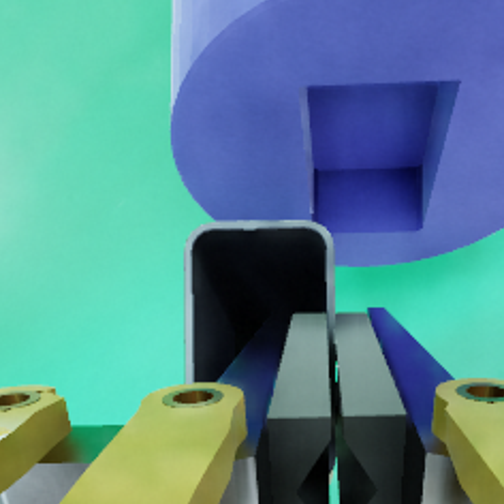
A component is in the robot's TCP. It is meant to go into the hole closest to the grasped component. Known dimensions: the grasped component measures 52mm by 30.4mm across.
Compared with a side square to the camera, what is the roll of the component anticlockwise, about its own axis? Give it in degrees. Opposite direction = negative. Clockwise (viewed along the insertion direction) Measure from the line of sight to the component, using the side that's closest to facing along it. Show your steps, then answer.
Across its leading end, its midline runs from (219, 278) to (323, 276)
Square to the camera, that would run from (218, 276) to (323, 278)
So it's rolled about 5° anticlockwise
=> 5

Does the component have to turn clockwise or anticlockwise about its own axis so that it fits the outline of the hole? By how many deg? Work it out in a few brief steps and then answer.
Across its leading end, its midline runs from (219, 278) to (323, 276)
Matched to the hole, that would run from (219, 279) to (323, 275)
So it's rolled about 2° clockwise
=> Anticlockwise, 2°

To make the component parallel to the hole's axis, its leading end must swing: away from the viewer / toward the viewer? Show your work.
If it were straight, the component would be seen about 64° from end-on
It's seen about 66° from end-on
Its rear end leans 66 - 64 = 2° away from the viewer, so its leading end points toward the viewer
=> Away
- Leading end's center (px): (271, 277)
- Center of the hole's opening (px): (371, 172)
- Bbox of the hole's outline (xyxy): [297, 79, 460, 234]
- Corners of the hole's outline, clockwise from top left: (297, 86), (460, 79), (421, 231), (312, 234)
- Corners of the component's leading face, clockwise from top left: (193, 221), (323, 218), (323, 315), (236, 316)
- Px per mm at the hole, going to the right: 4.0
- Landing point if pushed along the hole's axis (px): (272, 171)
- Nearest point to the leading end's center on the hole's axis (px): (371, 278)
